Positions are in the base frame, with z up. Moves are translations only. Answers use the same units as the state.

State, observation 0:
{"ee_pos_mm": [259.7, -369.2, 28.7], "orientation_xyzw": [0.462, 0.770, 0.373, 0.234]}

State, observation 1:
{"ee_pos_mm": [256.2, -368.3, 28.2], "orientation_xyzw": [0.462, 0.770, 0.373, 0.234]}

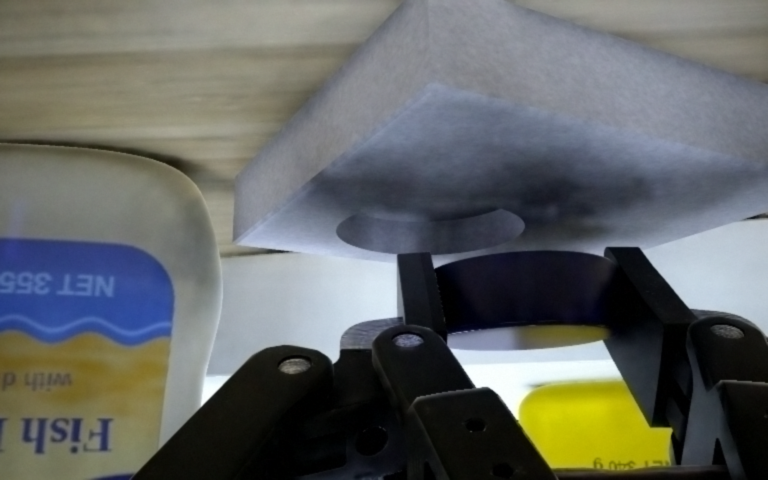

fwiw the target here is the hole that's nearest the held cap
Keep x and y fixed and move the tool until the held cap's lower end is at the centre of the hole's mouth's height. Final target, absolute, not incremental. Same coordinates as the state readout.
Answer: [256.2, -368.3, 18.5]
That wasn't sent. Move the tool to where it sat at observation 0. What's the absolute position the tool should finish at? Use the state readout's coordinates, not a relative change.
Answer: [259.7, -369.2, 28.7]
